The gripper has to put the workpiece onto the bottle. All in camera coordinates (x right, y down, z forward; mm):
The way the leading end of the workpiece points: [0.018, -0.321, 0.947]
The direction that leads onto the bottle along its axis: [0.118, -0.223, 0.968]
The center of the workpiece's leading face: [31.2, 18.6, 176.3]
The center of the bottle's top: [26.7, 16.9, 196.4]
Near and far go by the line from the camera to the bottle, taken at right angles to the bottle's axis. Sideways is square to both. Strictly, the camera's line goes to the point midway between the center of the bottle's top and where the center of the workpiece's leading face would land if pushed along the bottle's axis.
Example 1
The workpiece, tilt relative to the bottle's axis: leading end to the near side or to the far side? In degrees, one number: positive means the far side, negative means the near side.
-7
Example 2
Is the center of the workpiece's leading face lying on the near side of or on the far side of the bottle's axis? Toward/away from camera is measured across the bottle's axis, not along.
Near side
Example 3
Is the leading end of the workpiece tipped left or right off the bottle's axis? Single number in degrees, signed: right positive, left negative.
-5
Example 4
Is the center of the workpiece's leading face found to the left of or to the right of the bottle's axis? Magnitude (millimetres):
Right, 7.2 mm
